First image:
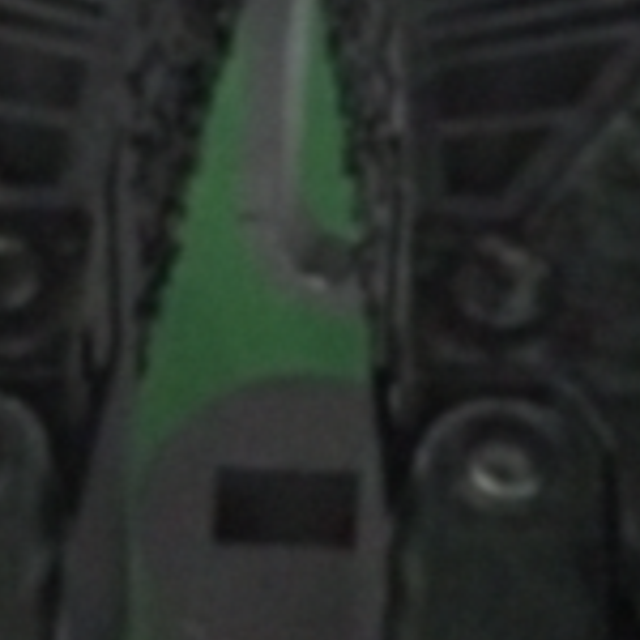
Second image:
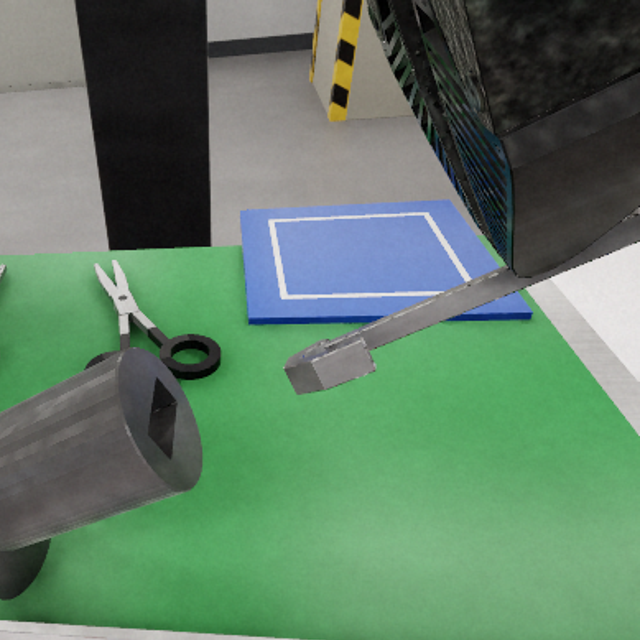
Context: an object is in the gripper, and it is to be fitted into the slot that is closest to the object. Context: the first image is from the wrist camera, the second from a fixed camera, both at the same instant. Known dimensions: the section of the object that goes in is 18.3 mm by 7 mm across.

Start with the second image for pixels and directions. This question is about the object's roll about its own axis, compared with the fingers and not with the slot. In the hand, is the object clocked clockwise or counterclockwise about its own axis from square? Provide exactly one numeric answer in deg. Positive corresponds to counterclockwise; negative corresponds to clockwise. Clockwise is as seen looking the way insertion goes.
-25

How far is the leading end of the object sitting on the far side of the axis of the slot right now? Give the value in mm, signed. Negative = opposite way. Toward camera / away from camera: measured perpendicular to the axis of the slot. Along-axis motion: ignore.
+2.3

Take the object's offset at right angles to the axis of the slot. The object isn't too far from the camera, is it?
Yes, it is.

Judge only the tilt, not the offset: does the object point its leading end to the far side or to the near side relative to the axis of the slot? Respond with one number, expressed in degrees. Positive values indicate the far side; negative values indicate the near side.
0

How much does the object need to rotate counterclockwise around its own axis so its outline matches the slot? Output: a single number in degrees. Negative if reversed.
+25

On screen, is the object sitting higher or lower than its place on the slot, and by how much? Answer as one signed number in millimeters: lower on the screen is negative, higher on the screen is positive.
-2.8 mm

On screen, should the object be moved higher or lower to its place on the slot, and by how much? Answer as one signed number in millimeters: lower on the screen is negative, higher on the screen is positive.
+2.8 mm
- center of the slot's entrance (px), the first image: (308, 507)
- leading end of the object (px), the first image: (325, 285)
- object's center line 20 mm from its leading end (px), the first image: (337, 142)
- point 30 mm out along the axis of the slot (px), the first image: (325, 326)
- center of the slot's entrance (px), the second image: (163, 416)
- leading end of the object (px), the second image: (291, 376)
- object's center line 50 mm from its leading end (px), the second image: (547, 271)
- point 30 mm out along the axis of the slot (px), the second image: (275, 369)
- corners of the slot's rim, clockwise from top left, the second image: (156, 375), (177, 401), (171, 461), (147, 434)
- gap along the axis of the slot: 32.2 mm
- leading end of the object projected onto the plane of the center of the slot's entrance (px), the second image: (171, 425)
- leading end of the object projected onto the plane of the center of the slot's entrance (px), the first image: (307, 480)
